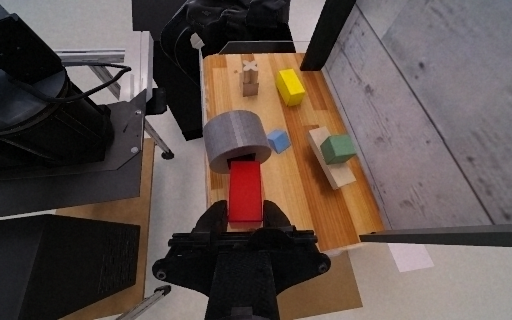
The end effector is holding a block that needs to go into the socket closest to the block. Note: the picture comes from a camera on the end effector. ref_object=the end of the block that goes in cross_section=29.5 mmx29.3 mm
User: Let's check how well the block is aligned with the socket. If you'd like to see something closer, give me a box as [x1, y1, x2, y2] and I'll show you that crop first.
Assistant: [180, 130, 290, 240]
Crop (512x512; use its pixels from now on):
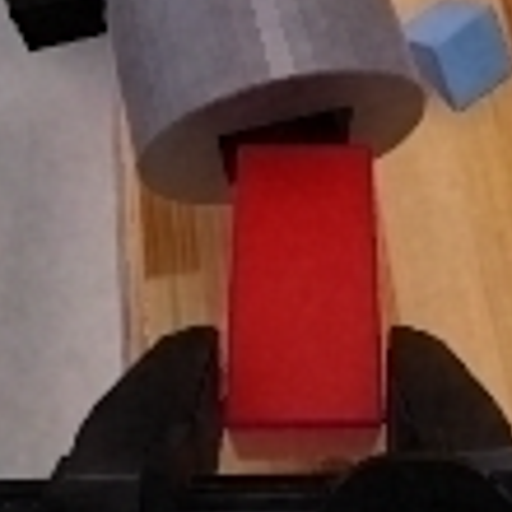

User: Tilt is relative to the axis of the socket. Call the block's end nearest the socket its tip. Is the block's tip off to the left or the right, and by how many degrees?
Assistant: The right, 13.9°

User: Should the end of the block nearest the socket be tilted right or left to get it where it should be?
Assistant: left

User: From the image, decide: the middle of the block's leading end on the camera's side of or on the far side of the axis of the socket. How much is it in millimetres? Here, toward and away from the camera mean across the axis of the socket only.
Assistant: Hard to tell from this view: somewhere between 5.0 mm to the camera's side and 7.0 mm to the far side. A closer look or another angle would help.

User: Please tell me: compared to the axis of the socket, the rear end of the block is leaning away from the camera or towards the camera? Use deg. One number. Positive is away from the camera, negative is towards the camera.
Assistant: -10.4

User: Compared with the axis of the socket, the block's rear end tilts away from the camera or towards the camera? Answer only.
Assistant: towards

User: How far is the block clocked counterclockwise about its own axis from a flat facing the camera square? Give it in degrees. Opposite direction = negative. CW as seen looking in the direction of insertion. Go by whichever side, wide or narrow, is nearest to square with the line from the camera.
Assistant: 0.3

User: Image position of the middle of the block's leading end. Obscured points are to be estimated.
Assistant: (305, 176)

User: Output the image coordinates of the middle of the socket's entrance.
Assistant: (287, 147)

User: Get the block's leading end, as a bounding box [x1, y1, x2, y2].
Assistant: [236, 143, 372, 205]

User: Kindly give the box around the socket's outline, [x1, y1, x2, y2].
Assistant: [216, 104, 353, 185]

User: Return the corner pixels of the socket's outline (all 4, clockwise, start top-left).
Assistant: (216, 136), (353, 104), (346, 156), (227, 185)

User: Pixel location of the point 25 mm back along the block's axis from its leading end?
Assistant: (305, 276)

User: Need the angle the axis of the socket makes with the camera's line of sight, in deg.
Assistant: 67.8

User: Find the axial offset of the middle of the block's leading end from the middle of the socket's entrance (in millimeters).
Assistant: 6.9

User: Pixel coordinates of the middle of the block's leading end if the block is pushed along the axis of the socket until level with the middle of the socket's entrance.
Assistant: (297, 150)
